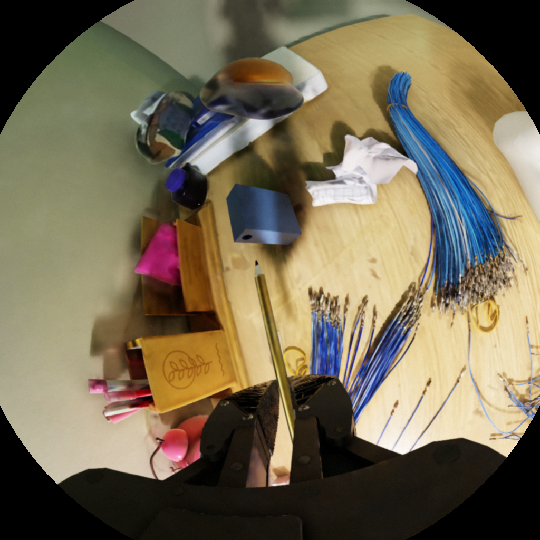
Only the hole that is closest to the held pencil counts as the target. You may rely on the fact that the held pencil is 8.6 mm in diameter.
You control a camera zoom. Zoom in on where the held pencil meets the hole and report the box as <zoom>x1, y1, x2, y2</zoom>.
<zoom>190, 210, 290, 310</zoom>
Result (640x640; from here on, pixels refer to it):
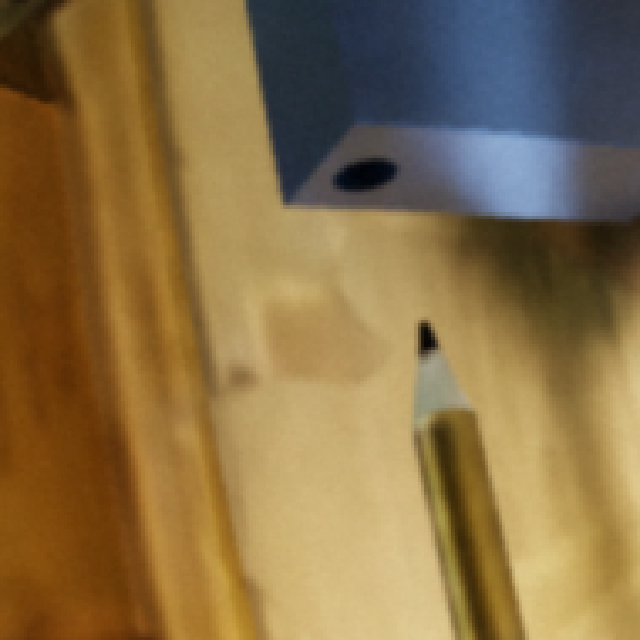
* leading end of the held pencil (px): [422, 320]
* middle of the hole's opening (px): [365, 175]
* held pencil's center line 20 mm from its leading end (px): [452, 462]
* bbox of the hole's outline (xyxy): [333, 159, 397, 191]
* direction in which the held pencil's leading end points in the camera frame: [-0.21, -0.91, 0.36]
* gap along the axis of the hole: 25.7 mm
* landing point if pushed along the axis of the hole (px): [383, 151]
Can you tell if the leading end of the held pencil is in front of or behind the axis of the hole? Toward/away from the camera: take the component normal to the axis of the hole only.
in front
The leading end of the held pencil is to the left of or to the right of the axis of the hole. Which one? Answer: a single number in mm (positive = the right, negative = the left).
3.2
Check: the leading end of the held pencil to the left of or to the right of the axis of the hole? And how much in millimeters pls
right, 3.2 mm
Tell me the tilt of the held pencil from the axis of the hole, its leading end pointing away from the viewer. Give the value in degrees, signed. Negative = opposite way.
4
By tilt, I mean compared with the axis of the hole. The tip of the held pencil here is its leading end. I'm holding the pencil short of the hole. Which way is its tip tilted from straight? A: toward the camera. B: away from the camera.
B
